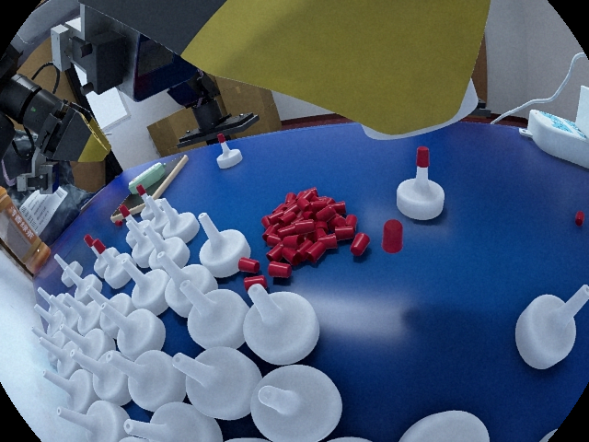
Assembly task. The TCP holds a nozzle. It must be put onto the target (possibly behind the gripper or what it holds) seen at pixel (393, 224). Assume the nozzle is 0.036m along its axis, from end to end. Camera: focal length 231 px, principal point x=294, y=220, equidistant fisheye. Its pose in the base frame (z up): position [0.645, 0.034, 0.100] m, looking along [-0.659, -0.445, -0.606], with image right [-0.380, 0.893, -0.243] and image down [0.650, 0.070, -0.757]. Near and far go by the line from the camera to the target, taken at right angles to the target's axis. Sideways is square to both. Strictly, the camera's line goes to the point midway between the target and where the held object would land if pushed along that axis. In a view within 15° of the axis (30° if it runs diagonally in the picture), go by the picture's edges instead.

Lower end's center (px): x=420, y=112
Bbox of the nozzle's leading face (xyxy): [365, 92, 478, 139]
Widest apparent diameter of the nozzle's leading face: 117 px
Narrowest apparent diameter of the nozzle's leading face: 36 px
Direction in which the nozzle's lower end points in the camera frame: [0.52, 0.74, 0.44]
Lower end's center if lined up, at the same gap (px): x=390, y=112
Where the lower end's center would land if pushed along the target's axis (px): x=415, y=225
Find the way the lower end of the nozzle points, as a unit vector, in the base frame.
[-0.01, 0.32, -0.95]
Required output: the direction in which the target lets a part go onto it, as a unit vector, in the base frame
[0.00, 0.00, -1.00]
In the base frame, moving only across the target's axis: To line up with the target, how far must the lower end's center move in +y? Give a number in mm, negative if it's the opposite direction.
-8
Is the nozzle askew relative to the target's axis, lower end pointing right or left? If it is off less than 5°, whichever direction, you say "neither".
Right
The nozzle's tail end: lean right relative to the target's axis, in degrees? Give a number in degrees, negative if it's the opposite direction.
-18
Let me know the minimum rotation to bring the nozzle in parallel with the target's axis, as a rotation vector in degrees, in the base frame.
[-18, 0, 0]
